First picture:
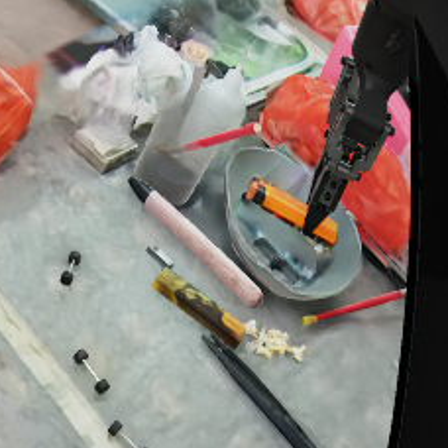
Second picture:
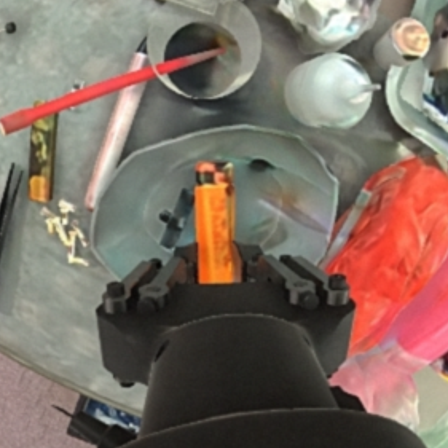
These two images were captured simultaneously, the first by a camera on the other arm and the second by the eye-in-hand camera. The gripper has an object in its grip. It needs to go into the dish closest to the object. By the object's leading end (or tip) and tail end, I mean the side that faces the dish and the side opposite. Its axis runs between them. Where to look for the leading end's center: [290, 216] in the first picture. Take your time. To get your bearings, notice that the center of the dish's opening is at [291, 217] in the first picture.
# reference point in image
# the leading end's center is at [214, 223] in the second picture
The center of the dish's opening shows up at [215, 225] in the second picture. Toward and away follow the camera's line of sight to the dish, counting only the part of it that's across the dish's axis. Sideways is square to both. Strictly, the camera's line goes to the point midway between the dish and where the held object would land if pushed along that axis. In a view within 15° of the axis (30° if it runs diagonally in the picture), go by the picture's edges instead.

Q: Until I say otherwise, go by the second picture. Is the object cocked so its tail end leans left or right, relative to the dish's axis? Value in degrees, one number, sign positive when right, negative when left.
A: 0

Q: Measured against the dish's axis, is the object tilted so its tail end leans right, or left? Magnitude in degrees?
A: 0 degrees
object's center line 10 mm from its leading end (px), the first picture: [296, 206]
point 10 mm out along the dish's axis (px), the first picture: [297, 207]
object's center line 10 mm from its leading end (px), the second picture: [215, 228]
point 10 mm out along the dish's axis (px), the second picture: [216, 230]
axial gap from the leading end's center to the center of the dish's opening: 0 mm
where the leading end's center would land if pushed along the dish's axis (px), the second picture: [214, 223]
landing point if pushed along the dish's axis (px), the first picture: [290, 216]
